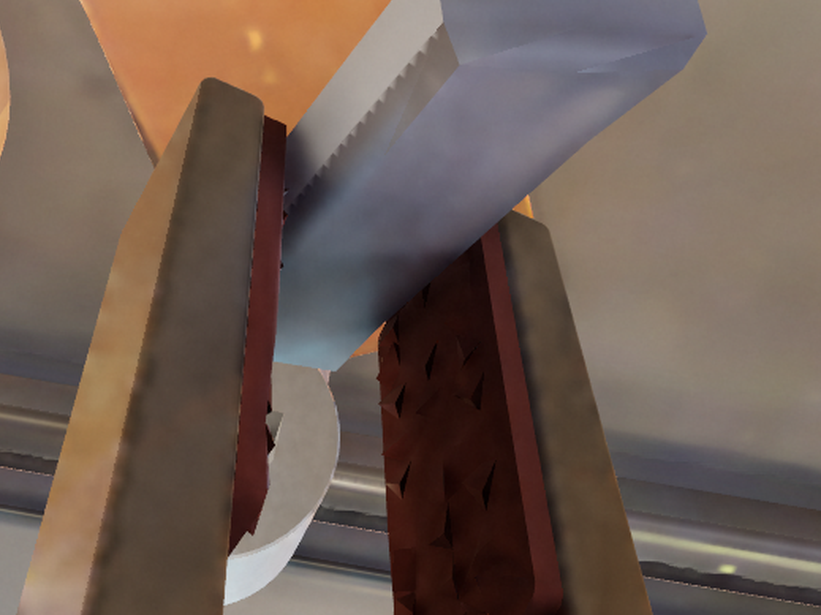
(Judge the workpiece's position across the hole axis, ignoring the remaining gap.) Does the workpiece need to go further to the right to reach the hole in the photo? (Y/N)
N

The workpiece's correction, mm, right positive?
-3 mm

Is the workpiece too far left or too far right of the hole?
right

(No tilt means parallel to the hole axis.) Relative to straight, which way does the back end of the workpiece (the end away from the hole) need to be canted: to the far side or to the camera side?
Camera side

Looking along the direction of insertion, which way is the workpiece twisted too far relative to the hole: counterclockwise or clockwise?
counterclockwise

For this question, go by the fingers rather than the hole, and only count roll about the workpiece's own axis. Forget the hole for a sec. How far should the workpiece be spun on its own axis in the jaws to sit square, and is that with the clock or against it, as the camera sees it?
15 degrees with the clock

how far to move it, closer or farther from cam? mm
farther, 7 mm

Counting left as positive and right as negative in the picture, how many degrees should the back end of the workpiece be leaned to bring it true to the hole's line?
17°

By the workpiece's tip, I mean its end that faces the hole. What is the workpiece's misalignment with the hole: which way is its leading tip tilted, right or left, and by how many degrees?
Left, 17 degrees

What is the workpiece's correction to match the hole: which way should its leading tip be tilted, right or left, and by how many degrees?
Right, 17 degrees
